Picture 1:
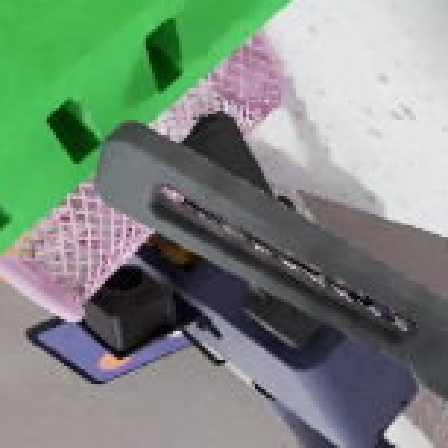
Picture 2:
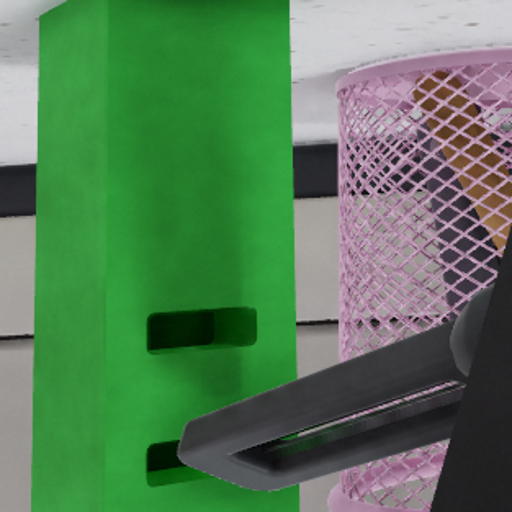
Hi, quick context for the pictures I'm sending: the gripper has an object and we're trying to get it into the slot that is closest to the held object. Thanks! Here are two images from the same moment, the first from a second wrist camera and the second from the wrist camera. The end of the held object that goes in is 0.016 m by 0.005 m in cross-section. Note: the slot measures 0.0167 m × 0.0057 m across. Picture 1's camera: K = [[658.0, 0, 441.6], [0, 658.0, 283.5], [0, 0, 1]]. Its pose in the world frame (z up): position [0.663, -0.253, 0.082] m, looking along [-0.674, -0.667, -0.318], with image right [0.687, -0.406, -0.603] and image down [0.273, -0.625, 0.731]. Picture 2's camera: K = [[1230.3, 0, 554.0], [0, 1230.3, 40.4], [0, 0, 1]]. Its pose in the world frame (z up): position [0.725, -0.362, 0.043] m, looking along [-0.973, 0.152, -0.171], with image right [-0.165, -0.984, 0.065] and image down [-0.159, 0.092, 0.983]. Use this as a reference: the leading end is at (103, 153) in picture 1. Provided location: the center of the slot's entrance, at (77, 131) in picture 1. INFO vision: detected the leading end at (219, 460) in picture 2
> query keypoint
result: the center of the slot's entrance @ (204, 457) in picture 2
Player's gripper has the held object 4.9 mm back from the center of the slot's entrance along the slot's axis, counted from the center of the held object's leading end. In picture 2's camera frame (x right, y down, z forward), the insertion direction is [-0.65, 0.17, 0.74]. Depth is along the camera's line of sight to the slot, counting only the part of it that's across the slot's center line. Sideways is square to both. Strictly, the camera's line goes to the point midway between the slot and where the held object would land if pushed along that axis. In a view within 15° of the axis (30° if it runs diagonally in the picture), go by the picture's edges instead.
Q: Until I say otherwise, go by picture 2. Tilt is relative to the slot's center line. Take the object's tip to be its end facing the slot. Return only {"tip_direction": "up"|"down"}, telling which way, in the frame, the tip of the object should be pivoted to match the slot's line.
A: {"tip_direction": "up"}
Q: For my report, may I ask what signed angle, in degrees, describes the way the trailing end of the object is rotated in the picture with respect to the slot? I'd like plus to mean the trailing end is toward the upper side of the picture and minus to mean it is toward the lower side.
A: +15°
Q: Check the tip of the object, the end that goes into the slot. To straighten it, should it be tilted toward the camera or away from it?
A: Away from it
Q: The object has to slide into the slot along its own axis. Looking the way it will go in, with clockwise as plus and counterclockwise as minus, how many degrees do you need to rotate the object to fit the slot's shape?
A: -26°
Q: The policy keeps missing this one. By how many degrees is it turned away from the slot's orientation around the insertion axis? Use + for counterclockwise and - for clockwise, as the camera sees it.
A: -26°
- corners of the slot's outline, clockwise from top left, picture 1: (44, 119), (78, 91), (104, 141), (76, 165)
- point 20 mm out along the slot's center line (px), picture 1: (185, 223)
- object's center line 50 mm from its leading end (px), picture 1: (396, 316)
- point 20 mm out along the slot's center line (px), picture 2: (272, 469)
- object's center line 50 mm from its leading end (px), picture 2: (461, 378)
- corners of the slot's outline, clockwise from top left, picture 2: (146, 444), (258, 428), (259, 469), (146, 488)
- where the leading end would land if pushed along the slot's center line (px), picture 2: (203, 457)
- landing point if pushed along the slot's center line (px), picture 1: (76, 131)
